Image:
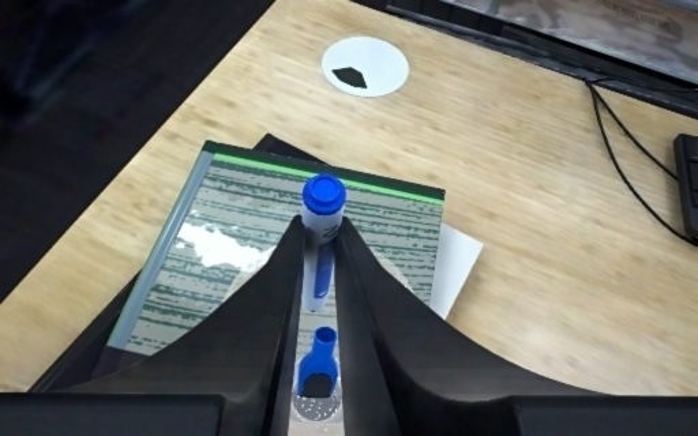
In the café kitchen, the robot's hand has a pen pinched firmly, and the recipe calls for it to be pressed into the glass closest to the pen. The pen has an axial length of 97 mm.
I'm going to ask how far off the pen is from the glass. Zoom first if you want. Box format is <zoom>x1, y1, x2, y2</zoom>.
<zoom>170, 96, 510, 436</zoom>
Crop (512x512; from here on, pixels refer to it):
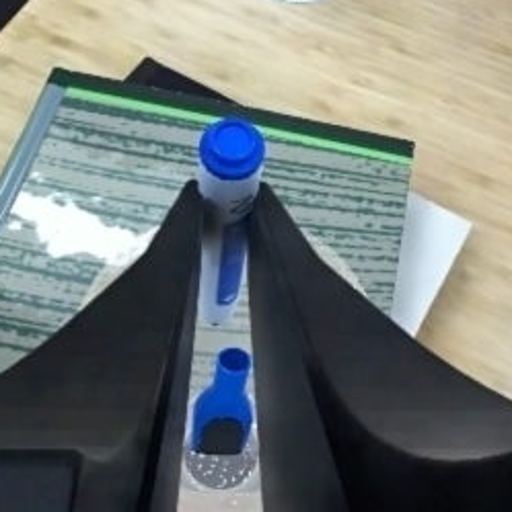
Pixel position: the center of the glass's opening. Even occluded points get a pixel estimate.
(228, 341)
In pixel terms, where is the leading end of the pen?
(215, 322)
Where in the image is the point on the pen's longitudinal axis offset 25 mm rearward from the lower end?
(218, 290)
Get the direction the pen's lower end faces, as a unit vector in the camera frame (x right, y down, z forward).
[-0.09, 0.44, 0.89]
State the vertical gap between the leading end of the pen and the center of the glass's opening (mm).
1 mm
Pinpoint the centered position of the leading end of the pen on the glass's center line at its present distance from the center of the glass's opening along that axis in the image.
(228, 340)
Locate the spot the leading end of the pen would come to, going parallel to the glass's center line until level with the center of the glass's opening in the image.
(215, 323)
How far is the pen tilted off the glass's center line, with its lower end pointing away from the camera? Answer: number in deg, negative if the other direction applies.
+6
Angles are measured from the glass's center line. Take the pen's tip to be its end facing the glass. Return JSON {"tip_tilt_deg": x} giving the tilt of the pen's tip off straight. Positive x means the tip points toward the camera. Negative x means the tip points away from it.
{"tip_tilt_deg": -6}
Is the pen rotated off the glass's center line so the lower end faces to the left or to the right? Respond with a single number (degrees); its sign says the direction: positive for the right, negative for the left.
-1
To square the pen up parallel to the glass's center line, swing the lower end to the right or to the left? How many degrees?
right, 1°
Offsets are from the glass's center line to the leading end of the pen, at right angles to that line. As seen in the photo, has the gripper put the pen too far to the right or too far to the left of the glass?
It has put it too far to the left.
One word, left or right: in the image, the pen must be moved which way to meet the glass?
right
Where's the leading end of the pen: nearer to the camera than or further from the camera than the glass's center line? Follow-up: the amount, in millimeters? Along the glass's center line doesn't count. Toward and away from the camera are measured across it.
further, 5 mm
